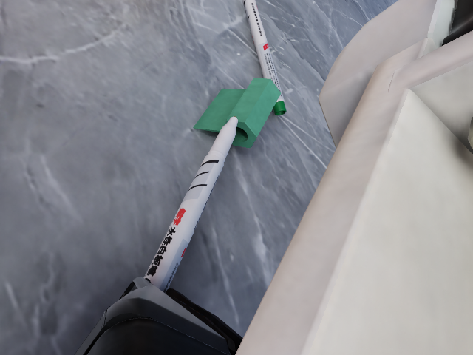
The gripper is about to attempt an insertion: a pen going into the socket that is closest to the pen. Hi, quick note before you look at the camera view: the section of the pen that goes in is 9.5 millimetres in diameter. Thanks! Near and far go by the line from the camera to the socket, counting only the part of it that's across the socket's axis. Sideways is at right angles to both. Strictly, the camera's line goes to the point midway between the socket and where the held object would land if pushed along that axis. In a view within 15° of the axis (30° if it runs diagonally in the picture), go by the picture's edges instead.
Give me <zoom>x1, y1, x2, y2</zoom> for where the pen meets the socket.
<zoom>180, 70, 290, 180</zoom>
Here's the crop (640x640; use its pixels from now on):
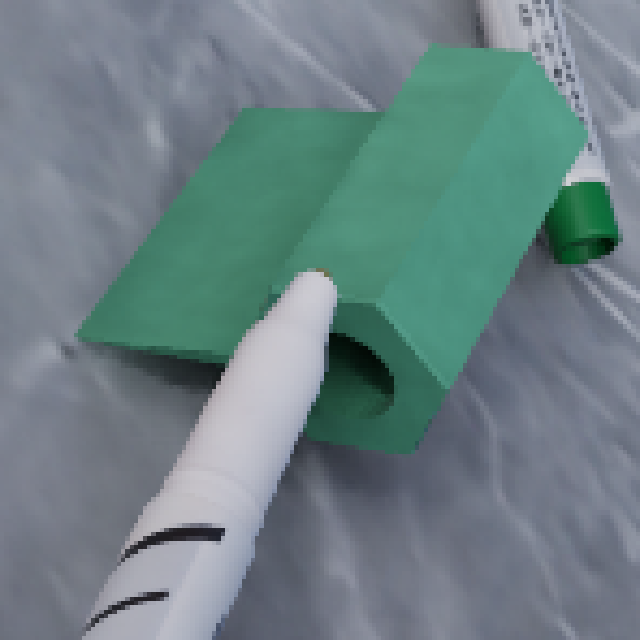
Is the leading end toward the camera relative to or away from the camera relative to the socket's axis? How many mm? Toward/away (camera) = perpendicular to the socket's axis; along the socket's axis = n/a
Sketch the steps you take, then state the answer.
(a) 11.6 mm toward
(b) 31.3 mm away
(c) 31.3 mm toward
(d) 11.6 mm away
Leading end at [324, 271], socket at [341, 375]
Gap along the axis ≈ 0.4 mm
Pushed straight in, it lands at [326, 268]
Its miss has a component of 82.2 px toward the camera
Scale that way ≈ 7.06 px/mm
Offset = 82.2 / 7.06 = 11.6 mm
Answer: a
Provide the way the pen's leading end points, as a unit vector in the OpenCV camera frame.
[0.32, -0.77, 0.55]
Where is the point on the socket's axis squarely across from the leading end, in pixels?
[340, 378]
